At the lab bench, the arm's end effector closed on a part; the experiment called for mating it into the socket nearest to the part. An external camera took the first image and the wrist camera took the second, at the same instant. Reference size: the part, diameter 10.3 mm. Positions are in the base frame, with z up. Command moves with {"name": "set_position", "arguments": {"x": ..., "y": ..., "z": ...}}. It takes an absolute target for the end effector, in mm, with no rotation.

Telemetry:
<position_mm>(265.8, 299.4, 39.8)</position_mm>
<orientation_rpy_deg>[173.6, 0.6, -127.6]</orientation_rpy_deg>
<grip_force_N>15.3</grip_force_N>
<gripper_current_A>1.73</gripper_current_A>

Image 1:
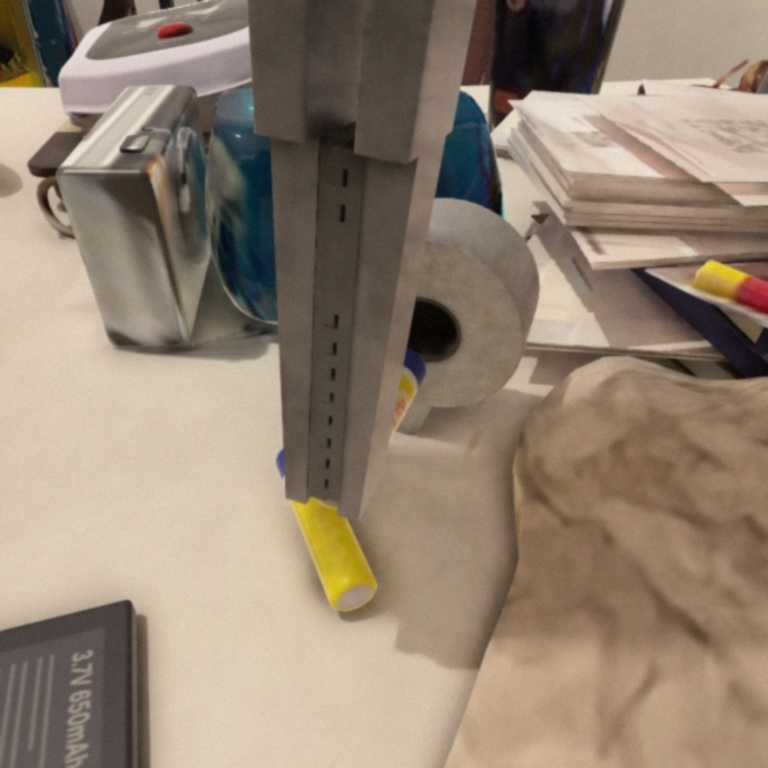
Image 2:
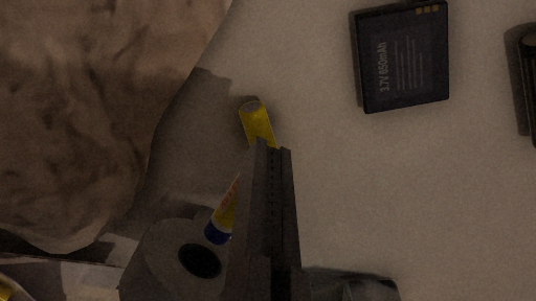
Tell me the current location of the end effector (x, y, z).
(265.8, 299.4, 39.8)
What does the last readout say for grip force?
15.3 N
